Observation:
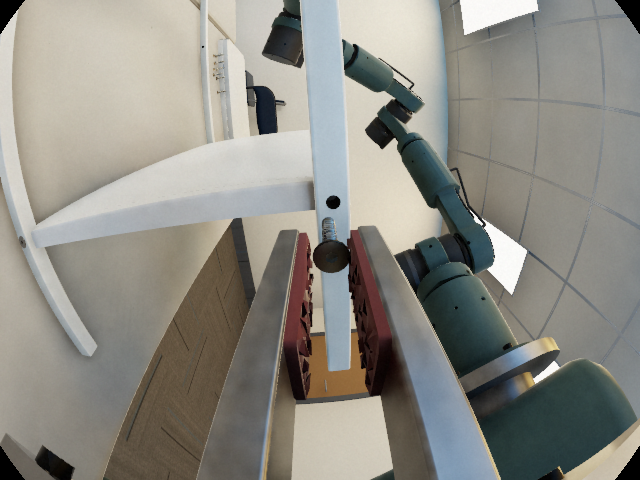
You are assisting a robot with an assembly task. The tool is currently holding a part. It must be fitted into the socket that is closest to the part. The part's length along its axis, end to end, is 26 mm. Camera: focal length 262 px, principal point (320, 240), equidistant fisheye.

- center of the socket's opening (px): (333, 202)
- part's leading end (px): (328, 222)
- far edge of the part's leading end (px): (330, 228)
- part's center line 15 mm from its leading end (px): (329, 240)
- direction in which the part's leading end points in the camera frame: [-0.01, -0.43, 0.90]
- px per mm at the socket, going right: 2.3
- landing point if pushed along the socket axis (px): (323, 204)
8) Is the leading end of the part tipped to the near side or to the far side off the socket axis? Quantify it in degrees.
2° to the far side
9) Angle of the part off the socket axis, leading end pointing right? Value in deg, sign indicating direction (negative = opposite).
3
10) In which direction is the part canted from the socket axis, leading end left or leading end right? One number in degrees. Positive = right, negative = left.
3
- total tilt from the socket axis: 4°
